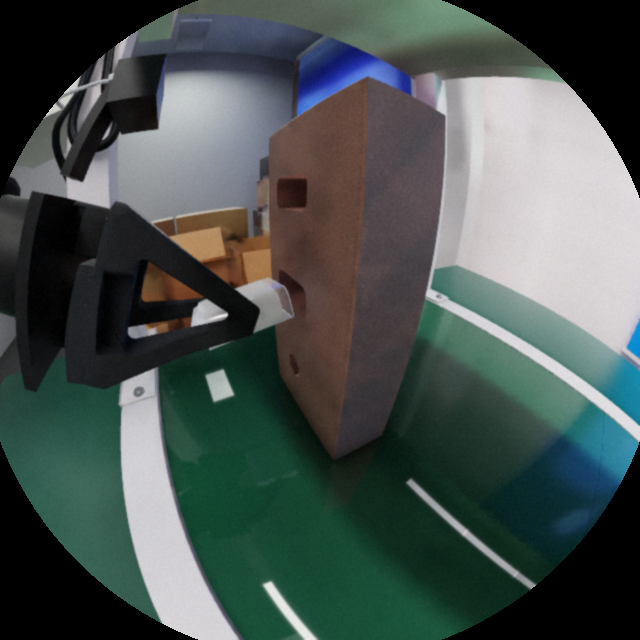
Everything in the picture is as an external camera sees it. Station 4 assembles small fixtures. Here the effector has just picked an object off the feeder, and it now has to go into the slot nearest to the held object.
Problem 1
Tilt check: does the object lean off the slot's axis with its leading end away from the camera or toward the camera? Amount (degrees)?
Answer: Toward, 3°
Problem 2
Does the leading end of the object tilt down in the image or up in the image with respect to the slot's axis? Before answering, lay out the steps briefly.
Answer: Leading end at (288, 292)
50 mm back along its center line: (208, 321)
If it were straight, that would be at (204, 309)
The difference has a component of 13.1 px down in the image
At about 1.82 px/mm, that's 13.1 / 1.82 = 7.2 mm
Its tail end leans asin(7.2 / 50) = 8° that way, so its leading end points up in the image
=> Up
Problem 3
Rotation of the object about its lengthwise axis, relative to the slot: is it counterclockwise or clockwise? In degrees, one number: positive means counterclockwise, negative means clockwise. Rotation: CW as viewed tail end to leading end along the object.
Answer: 10
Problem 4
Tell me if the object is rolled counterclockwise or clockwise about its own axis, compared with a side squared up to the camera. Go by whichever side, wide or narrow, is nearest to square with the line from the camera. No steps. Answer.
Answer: Clockwise
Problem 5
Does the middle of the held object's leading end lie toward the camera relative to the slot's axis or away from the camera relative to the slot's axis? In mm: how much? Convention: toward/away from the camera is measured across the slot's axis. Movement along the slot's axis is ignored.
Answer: Toward, 0.2 mm
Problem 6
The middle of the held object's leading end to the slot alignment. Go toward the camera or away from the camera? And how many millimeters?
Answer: Away, 0.2 mm
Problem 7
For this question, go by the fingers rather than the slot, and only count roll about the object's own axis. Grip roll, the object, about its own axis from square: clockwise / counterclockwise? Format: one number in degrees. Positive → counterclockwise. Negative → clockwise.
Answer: 7
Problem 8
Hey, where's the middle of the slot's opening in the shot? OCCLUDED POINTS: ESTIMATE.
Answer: (290, 291)
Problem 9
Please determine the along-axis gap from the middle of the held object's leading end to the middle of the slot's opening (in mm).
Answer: 1.5 mm
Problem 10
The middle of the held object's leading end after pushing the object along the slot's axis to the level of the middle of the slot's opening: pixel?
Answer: (291, 291)
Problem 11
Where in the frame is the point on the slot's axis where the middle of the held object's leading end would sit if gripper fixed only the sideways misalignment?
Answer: (288, 292)
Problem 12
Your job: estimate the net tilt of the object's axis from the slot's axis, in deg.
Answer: 9°
